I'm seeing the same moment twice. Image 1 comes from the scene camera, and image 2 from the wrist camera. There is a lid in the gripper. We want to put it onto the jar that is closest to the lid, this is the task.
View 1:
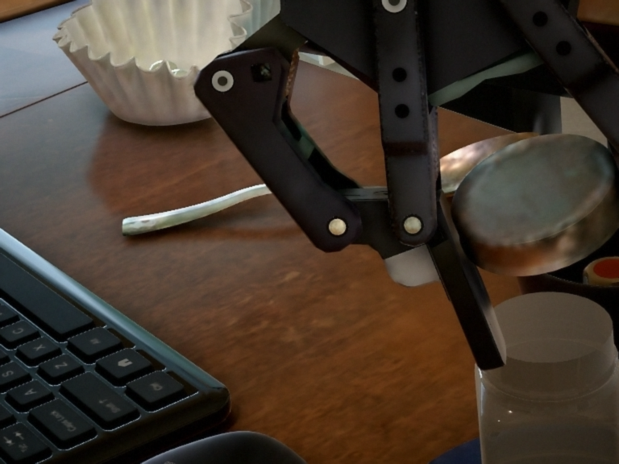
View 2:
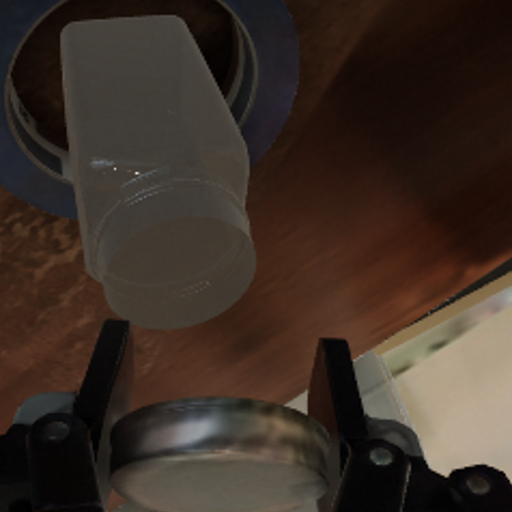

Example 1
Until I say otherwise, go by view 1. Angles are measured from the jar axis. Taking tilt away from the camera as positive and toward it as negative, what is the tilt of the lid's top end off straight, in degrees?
-10°
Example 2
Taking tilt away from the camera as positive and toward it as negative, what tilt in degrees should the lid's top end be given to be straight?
+10°
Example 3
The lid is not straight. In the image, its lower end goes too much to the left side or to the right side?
right
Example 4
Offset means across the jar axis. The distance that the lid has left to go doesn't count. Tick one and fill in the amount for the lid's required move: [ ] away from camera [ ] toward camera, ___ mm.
Away from camera, 8.7 mm
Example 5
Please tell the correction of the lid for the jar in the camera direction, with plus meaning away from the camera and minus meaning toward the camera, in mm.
+8.7 mm
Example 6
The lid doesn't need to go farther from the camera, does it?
Yes, it does.
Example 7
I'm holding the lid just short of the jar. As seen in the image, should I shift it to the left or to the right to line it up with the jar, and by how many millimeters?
To the left, 0.8 mm
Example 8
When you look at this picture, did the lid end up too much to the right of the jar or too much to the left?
right
